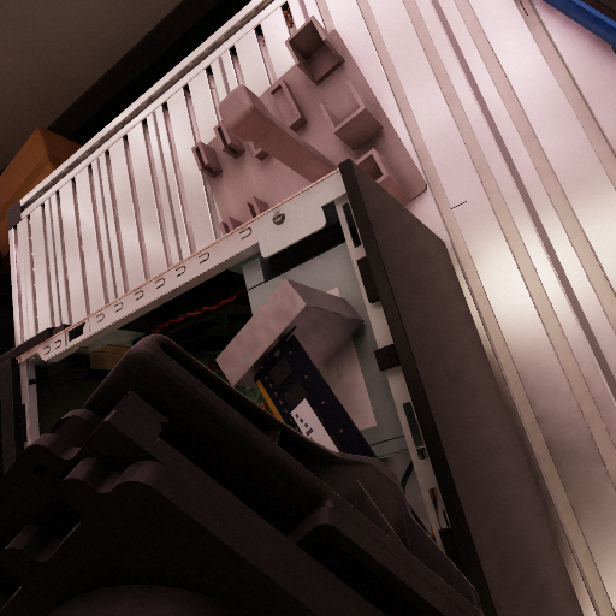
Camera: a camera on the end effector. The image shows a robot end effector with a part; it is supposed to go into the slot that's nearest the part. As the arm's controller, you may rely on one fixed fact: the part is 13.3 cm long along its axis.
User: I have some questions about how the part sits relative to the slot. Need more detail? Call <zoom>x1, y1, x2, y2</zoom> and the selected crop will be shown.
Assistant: <zoom>200, 270, 370, 440</zoom>
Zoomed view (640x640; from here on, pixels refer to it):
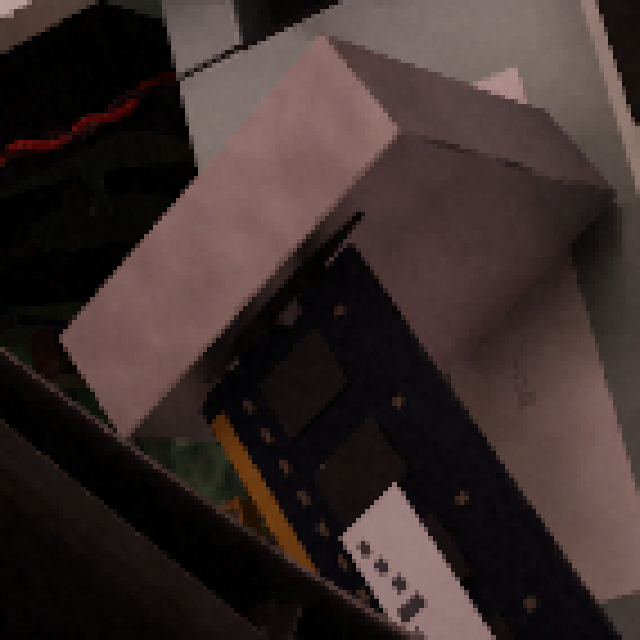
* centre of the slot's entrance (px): [282, 299]
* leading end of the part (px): [274, 326]
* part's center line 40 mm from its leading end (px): [436, 584]
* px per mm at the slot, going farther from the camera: 3.6
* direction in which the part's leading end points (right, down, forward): [-0.50, -0.68, 0.53]
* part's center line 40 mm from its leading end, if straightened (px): [454, 580]
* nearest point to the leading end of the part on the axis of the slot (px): [288, 307]
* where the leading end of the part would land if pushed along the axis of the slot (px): [269, 318]
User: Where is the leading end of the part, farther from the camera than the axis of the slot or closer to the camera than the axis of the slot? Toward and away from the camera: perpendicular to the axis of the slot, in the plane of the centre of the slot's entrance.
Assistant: farther
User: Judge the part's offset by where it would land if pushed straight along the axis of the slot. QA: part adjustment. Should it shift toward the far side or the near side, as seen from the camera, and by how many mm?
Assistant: Near side, 2.2 mm
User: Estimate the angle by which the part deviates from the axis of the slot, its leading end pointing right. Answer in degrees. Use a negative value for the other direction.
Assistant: 3
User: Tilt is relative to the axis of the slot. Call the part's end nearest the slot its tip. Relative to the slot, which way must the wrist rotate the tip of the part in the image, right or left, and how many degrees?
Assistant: Left, 3 degrees
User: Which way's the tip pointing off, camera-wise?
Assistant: Away from the camera.
